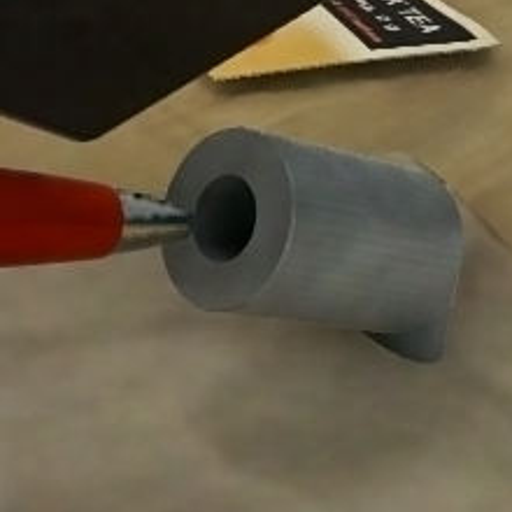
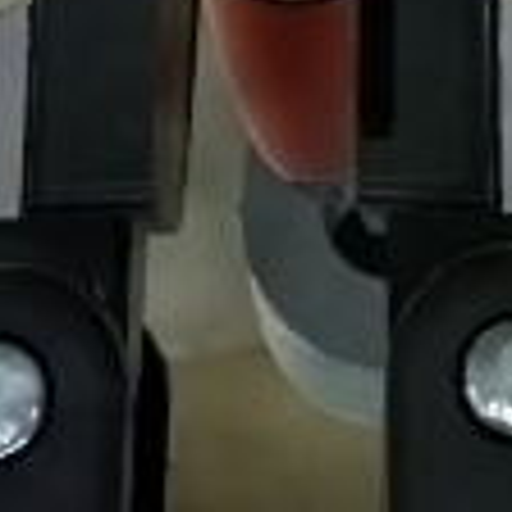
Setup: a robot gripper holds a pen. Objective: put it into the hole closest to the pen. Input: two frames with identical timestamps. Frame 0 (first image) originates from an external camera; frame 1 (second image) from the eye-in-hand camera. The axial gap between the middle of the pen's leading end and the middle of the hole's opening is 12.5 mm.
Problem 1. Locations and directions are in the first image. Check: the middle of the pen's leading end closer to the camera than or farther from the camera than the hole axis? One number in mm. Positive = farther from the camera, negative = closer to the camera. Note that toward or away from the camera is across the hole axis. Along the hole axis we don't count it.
-6.0
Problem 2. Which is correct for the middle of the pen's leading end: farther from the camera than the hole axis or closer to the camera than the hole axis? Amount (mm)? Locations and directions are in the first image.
closer, 6.0 mm
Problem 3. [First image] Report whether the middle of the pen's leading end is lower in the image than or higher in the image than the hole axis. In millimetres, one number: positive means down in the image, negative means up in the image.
1.7
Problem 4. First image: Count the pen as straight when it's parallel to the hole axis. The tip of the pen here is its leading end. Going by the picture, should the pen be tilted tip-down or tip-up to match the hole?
tip-down
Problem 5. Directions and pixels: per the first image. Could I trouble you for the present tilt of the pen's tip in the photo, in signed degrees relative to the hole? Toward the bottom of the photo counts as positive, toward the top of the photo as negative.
-6°
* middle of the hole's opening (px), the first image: (224, 218)
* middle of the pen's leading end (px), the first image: (187, 223)
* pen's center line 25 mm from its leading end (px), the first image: (37, 218)
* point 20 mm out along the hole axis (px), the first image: (120, 199)
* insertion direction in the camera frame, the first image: [0.56, 0.17, 0.81]
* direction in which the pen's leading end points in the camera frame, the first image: [0.60, 0.06, 0.80]
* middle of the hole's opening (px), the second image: (396, 201)
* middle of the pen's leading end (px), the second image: (322, 180)
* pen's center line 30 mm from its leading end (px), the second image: (309, 43)
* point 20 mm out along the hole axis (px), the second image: (398, 149)
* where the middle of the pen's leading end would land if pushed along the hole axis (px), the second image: (325, 210)
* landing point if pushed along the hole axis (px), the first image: (250, 234)
